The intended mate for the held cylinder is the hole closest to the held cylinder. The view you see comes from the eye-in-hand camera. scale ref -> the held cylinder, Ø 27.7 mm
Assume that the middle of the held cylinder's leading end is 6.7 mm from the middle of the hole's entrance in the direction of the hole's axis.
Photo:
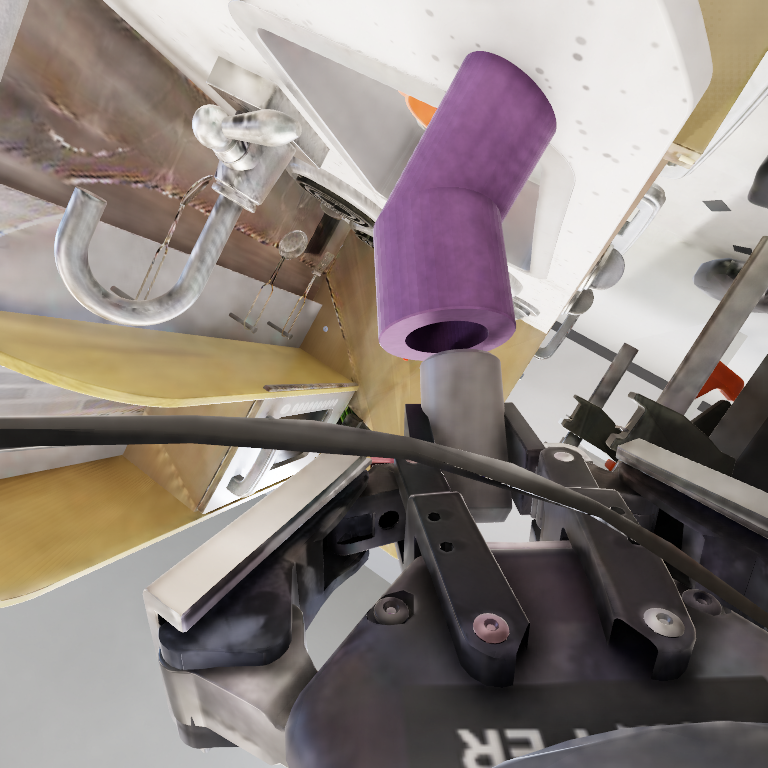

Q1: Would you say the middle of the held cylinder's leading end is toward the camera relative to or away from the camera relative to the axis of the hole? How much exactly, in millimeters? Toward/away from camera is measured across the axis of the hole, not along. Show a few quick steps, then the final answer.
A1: Leading end at [459, 360], hole at [446, 338]
Gap along the axis ≈ 6.7 mm
Pushed straight in, it lands at [457, 342]
Its miss has a component of 5.1 px away from the camera
Scale that way ≈ 1.05 px/mm
Offset = 5.1 / 1.05 = 4.9 mm
=> 4.9 mm away
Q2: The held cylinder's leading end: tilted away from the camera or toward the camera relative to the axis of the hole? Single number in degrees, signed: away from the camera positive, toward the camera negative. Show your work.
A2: Leading end at [459, 360]
30 mm back along its center line: [464, 446]
If it were straight, that would be at [468, 445]
The difference has a component of 0.3 px away from the camera
At about 0.47 px/mm, that's 0.3 / 0.47 = 0.6 mm
Its rear end leans asin(0.6 / 30) = 1° that way, so its leading end points toward the camera
=> -1
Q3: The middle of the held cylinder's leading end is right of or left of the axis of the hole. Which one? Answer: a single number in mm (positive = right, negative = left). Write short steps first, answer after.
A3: Leading end at [459, 360], hole at [446, 338]
Gap along the axis ≈ 6.7 mm
Pushed straight in, it lands at [457, 342]
Its miss has a component of 10.6 px right
Scale that way ≈ 2.9 px/mm
Offset = 10.6 / 2.9 = 3.7 mm
=> 3.7
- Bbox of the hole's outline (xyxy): [405, 320, 488, 352]
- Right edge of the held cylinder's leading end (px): [499, 357]
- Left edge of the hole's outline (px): [405, 342]
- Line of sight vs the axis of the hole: 68°
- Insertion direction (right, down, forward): [-0.05, -0.96, 0.29]
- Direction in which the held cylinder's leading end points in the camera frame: [-0.01, -0.96, 0.26]
